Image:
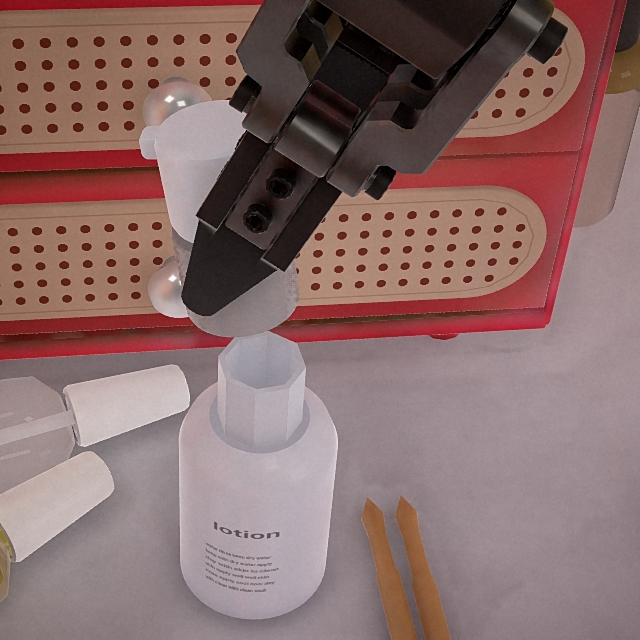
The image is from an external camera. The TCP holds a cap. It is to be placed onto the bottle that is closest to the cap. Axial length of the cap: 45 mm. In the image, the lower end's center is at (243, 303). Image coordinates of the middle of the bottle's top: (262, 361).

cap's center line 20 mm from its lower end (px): (230, 228)
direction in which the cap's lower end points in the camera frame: [0.11, 0.78, 0.62]
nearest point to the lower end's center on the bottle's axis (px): (265, 297)
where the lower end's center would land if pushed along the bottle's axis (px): (241, 367)
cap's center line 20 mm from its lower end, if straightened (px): (245, 234)
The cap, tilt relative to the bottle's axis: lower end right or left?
right
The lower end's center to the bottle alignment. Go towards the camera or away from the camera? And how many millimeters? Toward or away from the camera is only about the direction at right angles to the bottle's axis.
2 mm away
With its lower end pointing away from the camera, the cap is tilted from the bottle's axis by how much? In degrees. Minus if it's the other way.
-6
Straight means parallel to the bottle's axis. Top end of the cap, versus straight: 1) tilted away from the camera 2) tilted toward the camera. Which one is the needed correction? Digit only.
2
